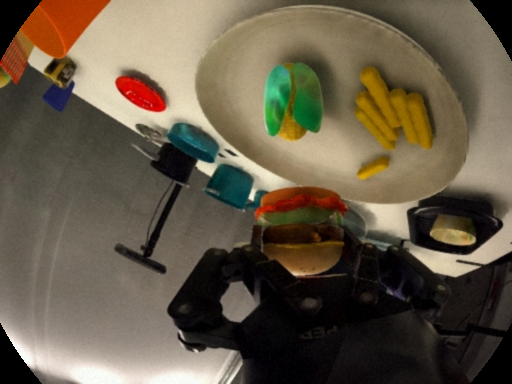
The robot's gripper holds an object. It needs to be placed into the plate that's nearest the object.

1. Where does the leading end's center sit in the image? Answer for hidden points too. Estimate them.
(299, 199)
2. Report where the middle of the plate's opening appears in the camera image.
(320, 148)
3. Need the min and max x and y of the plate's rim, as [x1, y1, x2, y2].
[196, 11, 465, 203]
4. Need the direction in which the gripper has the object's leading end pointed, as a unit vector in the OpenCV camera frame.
[0.03, -0.95, 0.31]
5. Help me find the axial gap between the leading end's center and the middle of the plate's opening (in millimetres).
48
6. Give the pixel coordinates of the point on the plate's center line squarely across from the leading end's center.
(303, 197)
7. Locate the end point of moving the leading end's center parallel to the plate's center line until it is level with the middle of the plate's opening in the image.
(316, 152)
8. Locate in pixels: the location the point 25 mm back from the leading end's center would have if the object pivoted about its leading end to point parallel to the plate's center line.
(289, 225)
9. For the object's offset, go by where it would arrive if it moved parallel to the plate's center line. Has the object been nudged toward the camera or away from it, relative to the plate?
Away from it
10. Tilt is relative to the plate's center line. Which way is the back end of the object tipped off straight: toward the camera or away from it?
The back end is tipped toward the camera.
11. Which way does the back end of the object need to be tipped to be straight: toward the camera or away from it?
The back end needs to be tipped away from the camera.
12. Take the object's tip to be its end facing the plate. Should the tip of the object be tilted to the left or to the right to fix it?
The tip should be tilted to the right.
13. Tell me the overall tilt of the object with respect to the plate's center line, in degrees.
22.3
